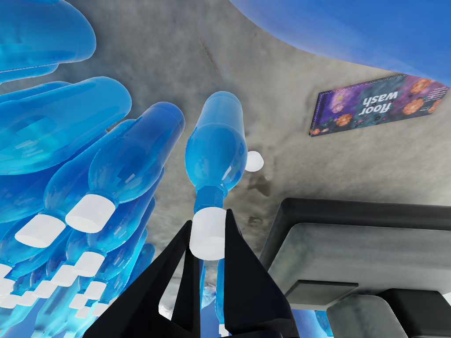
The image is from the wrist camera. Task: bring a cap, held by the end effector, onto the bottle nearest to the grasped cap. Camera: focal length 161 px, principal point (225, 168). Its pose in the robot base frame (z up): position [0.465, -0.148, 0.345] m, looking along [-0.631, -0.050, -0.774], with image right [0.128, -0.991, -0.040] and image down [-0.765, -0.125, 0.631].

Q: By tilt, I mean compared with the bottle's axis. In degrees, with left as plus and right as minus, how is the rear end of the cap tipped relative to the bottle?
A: -4.5°
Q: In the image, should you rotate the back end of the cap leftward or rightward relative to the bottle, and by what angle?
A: Leftward, 4.5°
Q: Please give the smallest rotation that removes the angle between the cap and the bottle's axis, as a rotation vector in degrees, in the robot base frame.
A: [-5, -7, 0]
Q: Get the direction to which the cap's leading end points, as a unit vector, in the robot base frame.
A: [-0.12, 0.08, -0.99]
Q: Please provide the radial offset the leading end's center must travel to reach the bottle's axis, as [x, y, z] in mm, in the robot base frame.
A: [-0.9, 4.2, 0.0]
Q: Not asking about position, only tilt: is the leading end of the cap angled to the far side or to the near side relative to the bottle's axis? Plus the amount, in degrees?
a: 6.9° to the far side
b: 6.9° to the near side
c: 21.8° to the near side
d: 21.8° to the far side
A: a
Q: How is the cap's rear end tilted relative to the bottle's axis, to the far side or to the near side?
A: Near side
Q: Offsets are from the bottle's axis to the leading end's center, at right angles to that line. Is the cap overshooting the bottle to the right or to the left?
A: right
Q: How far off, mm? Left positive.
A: -4.2 mm
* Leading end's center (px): (212, 220)
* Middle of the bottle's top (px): (208, 213)
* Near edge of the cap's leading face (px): (214, 206)
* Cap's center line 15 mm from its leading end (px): (212, 237)
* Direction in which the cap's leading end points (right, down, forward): [-0.05, -0.54, 0.84]
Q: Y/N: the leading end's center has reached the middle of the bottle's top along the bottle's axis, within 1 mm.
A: No
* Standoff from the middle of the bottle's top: 6.9 mm
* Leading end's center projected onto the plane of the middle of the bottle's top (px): (213, 213)
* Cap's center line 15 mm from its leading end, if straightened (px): (210, 238)
